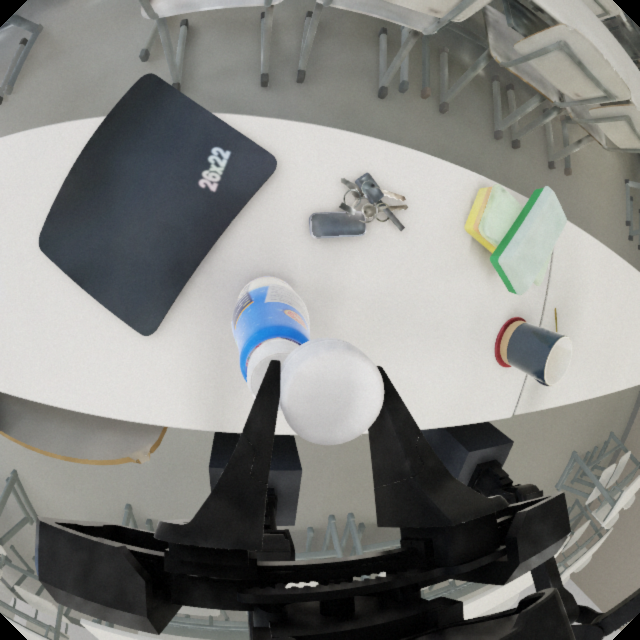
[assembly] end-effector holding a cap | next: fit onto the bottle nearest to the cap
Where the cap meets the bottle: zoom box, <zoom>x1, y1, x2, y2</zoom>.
<zoom>190, 240, 420, 470</zoom>
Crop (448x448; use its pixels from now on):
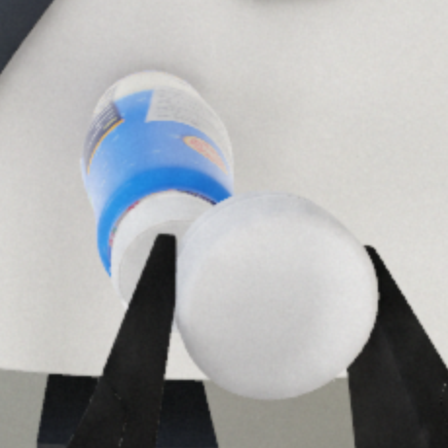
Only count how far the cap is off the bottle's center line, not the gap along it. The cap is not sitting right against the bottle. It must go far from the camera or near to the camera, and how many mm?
Far from the camera, by 3 mm.
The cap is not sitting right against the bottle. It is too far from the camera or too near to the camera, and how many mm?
Too near to the camera, by 3 mm.
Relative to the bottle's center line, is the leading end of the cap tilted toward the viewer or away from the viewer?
away
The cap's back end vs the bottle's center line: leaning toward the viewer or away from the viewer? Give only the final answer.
toward
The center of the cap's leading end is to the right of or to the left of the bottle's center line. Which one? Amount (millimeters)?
18 mm right
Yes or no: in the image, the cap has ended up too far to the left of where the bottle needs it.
No
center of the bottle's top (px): (179, 277)
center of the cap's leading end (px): (261, 279)
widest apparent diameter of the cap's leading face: 183 px
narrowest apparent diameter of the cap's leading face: 168 px
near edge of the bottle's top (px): (157, 220)
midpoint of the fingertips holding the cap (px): (255, 250)
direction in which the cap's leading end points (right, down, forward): [-0.20, -0.12, 0.97]
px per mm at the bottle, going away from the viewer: 3.6
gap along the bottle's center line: 20 mm
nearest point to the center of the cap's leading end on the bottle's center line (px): (186, 315)
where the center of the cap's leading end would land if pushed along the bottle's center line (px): (244, 245)
